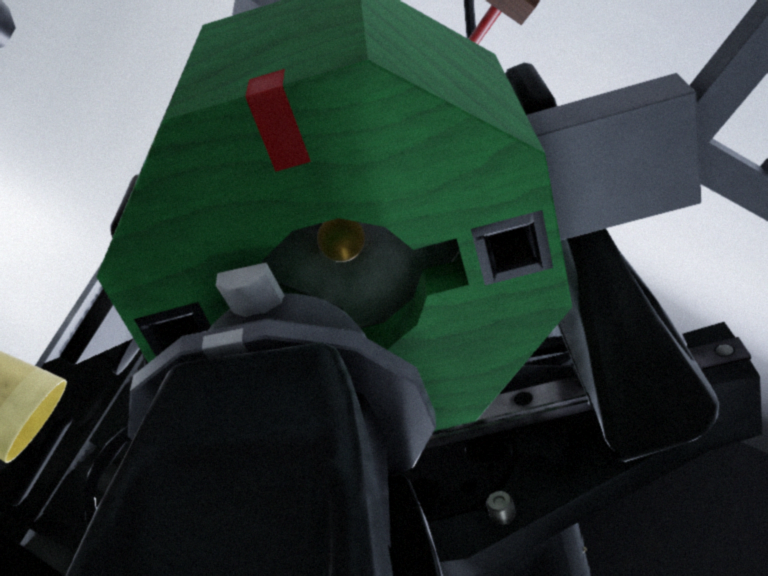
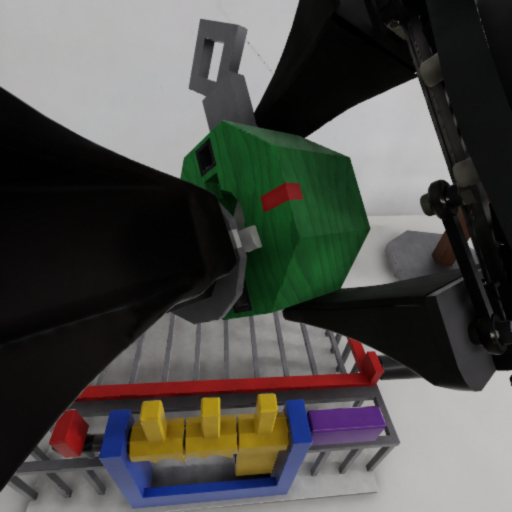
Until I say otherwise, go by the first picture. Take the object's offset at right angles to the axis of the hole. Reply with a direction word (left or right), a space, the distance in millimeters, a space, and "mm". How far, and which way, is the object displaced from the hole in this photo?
left 8.0 mm
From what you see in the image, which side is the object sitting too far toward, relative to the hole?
The left
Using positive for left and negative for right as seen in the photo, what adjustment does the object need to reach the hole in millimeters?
-8.0 mm
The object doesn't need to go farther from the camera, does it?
No, it doesn't.
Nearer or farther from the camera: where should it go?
nearer
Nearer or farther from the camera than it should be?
farther
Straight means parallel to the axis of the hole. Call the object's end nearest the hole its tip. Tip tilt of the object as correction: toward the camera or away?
As correction, the tip should be tilted 12.4° away from the camera.
